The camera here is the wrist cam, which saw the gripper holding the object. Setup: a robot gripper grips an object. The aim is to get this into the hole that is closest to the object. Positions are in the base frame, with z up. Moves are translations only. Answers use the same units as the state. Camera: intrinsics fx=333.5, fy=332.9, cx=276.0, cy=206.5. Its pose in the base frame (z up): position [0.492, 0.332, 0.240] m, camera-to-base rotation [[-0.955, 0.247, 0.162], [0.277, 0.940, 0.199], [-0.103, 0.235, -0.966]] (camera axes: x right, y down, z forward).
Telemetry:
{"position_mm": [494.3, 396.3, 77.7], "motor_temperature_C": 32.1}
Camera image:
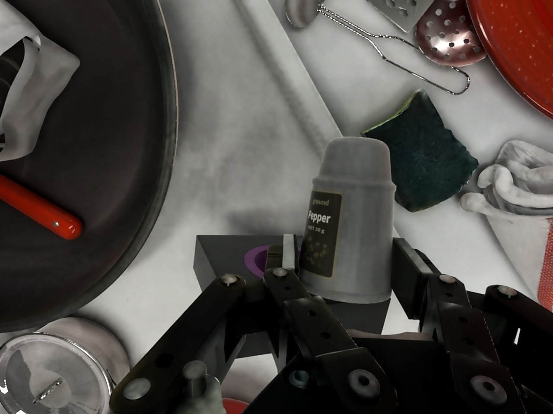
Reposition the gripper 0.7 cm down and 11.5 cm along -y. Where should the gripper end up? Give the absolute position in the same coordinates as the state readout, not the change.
[494.3, 281.3, 70.7]
